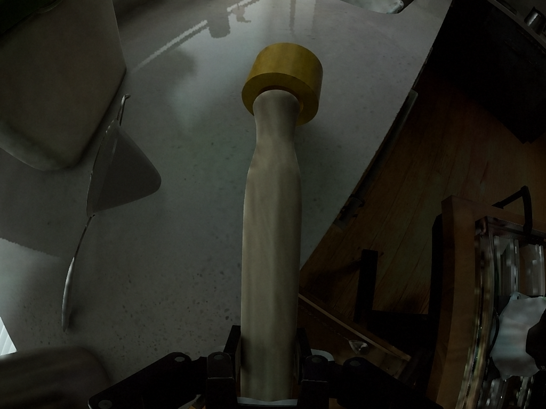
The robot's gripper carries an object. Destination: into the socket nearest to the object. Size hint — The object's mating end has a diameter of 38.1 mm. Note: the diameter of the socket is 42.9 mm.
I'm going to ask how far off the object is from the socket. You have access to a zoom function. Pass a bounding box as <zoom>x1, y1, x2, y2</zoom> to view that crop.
<zoom>140, 0, 450, 310</zoom>
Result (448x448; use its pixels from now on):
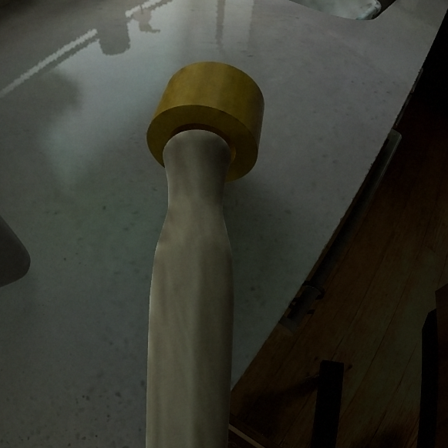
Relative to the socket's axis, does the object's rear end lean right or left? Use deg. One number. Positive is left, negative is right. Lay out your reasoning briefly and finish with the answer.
Leading end at [197, 148]
50 mm back along its center line: [194, 224]
If it were straight, that would be at [177, 219]
The difference has a component of 18.3 px right
At about 2.02 px/mm, that's 18.3 / 2.02 = 9.1 mm
Its rear end leans asin(9.1 / 50) = 10° that way, so its leading end points left
Final answer: -10
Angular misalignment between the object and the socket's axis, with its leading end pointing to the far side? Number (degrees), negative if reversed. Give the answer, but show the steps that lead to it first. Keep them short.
Leading end at [197, 148]
50 mm back along its center line: [194, 224]
If it were straight, that would be at [177, 219]
The difference has a component of 2.6 px to the far side
At about 1.05 px/mm, that's 2.6 / 1.05 = 2.5 mm
Its rear end leans asin(2.5 / 50) = 3° that way, so its leading end points to the near side
Final answer: -3
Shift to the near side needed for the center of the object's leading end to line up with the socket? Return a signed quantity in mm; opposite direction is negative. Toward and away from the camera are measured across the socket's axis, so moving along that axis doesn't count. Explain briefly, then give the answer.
Leading end at [197, 148], socket at [201, 149]
Gap along the axis ≈ 12.9 mm
Pushed straight in, it lands at [201, 133]
Its miss has a component of 15.4 px to the near side
Scale that way ≈ 1.13 px/mm
Offset = 15.4 / 1.13 = 13.6 mm
Final answer: -13.6
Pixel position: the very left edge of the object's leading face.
[166, 144]
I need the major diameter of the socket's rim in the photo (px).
70 px
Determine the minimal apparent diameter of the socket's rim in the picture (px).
47 px
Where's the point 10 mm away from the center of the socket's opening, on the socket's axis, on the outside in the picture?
[197, 160]
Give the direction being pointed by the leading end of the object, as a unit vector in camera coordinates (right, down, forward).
[0.03, -0.96, 0.28]
